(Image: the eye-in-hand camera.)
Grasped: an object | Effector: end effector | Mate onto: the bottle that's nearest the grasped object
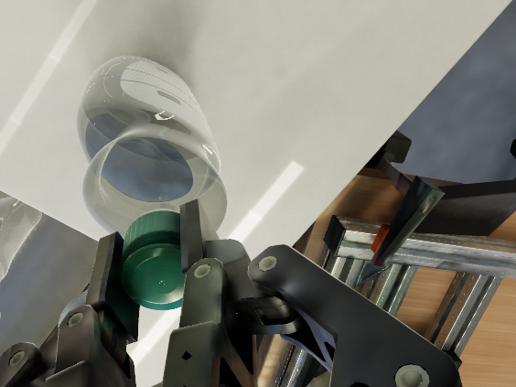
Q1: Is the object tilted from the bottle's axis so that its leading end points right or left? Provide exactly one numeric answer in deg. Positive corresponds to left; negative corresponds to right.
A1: -5
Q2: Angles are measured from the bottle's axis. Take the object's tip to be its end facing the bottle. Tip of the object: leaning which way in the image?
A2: Right
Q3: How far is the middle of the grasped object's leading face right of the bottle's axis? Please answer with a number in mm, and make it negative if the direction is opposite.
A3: +1
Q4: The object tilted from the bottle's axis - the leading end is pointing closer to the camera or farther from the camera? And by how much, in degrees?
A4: closer, 3°
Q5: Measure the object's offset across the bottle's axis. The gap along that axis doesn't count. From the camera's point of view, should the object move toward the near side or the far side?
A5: Toward the far side.
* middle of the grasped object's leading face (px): (163, 243)
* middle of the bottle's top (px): (160, 228)
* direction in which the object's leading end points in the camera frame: [-0.05, -0.47, 0.88]
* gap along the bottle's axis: 14 mm
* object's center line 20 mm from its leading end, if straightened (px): (167, 275)
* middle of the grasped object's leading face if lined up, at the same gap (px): (162, 248)
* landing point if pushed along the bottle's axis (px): (161, 224)
